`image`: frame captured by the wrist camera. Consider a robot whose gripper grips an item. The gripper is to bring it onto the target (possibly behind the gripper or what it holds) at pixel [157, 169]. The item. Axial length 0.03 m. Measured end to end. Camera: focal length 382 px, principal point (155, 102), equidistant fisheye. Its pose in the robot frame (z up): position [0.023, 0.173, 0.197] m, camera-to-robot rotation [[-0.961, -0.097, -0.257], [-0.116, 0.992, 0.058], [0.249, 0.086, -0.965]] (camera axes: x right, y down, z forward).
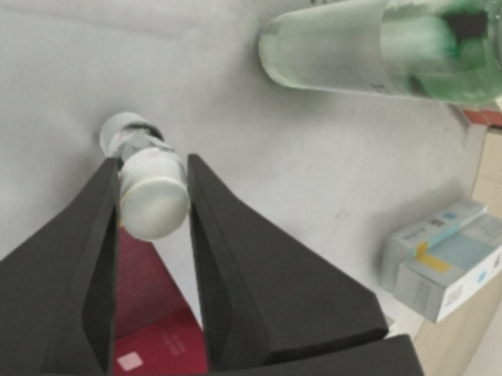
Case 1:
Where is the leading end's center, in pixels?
(151, 177)
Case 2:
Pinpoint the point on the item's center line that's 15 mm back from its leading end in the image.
(153, 192)
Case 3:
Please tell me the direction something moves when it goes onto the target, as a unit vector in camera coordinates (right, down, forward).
[-0.25, -0.09, 0.96]
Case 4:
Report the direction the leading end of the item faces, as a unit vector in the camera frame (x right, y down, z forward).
[-0.03, -0.11, 0.99]
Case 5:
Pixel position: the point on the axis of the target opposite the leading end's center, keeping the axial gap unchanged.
(161, 173)
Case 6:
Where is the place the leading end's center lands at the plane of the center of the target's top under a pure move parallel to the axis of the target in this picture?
(147, 172)
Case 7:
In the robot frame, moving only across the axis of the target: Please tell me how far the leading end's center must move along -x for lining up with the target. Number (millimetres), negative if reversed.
3.2
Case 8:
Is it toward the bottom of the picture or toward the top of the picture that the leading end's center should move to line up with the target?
up
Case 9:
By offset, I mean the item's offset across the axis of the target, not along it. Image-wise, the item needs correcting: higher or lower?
Higher
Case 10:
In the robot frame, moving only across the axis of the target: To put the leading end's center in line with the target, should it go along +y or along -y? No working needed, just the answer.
-y
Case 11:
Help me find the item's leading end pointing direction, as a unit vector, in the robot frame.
[-0.21, -0.05, -0.98]
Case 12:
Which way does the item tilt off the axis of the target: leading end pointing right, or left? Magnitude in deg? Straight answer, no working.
12° right
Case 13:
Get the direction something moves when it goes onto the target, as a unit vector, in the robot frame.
[0.00, 0.00, -1.00]
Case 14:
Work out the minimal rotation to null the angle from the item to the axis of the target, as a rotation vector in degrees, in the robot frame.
[3, -12, 0]
